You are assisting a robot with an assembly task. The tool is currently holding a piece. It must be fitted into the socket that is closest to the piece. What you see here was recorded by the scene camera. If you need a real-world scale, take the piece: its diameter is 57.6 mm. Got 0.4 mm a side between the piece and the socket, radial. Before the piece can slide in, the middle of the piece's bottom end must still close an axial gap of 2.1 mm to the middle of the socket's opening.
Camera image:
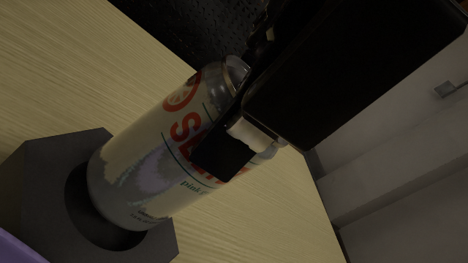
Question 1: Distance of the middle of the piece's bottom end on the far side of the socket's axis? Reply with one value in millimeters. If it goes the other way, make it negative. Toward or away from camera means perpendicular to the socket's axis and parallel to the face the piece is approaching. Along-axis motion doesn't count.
9
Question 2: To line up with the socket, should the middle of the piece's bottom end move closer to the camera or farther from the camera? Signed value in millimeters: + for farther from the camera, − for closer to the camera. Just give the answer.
-9
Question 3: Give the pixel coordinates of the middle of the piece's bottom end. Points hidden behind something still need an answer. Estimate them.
[120, 191]
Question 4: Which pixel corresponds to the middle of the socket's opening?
[111, 202]
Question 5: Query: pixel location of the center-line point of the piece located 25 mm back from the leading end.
[148, 173]
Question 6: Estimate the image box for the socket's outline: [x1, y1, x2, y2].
[64, 159, 149, 251]
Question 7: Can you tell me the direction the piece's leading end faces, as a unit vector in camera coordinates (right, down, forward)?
[-0.78, 0.51, 0.37]
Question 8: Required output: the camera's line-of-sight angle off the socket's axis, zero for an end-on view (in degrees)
45
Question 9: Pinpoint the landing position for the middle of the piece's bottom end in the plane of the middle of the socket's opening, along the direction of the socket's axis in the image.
[118, 193]
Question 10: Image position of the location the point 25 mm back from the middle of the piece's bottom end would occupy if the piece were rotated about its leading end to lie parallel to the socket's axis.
[147, 172]
